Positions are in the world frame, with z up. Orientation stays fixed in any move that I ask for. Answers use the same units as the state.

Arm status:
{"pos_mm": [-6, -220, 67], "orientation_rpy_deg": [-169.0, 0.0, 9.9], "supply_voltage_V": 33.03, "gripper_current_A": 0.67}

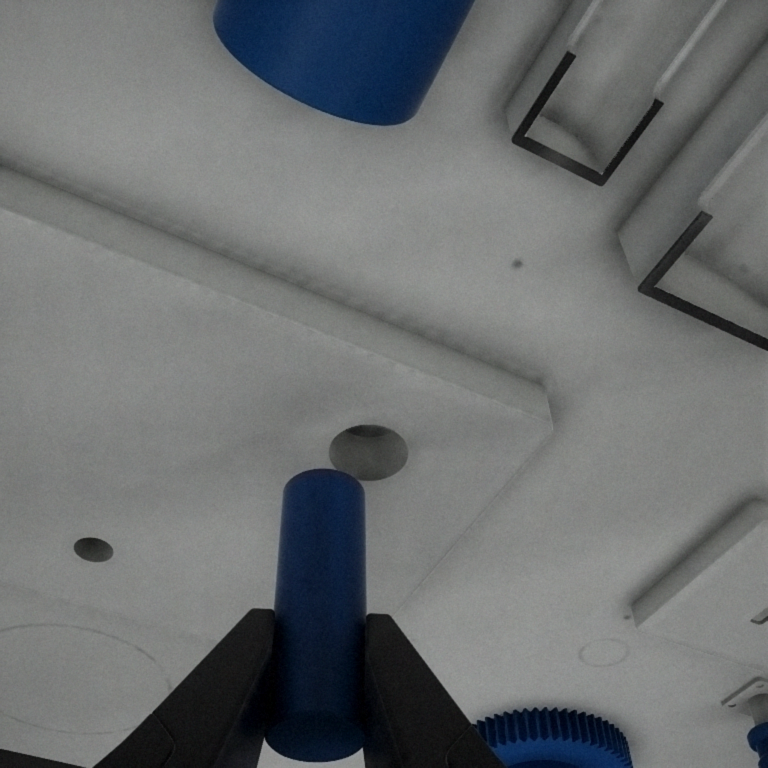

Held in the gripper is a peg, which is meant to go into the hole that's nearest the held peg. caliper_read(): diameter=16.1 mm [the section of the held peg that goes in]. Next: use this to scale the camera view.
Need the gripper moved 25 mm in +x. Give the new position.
[19, -220, 67]
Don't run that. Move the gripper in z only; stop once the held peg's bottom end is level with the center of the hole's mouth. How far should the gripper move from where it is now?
[0, 0, -17]
